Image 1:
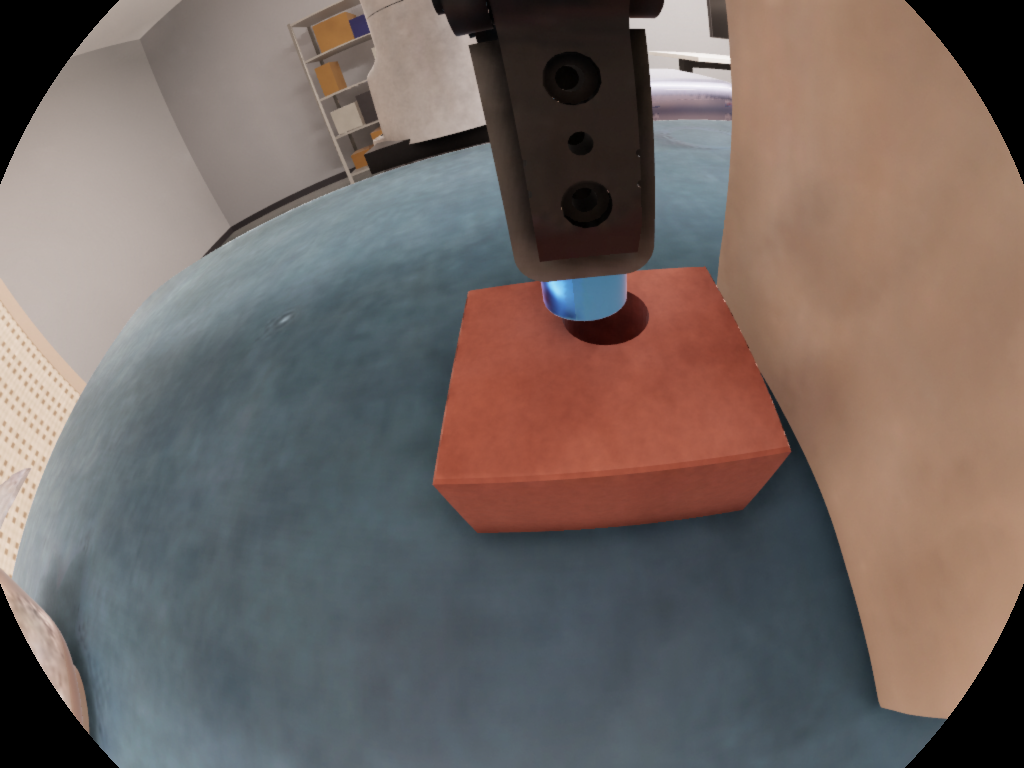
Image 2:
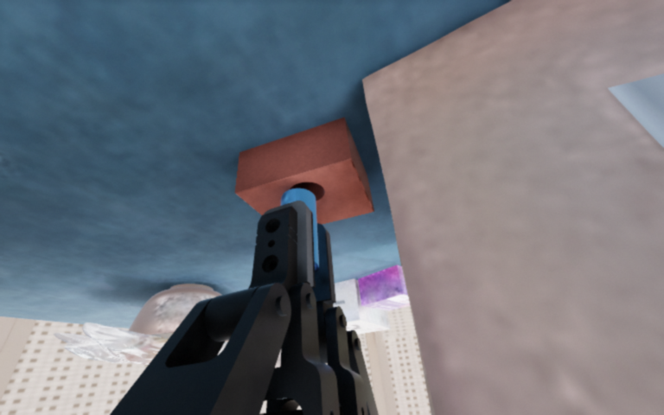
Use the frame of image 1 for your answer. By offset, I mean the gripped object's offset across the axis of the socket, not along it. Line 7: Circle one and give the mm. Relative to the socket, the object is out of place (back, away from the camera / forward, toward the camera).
Back, away from the camera, 1.4 mm
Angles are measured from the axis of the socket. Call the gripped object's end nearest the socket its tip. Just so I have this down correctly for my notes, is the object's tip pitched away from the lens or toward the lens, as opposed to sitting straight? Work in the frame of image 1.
Toward
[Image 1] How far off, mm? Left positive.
4.0 mm
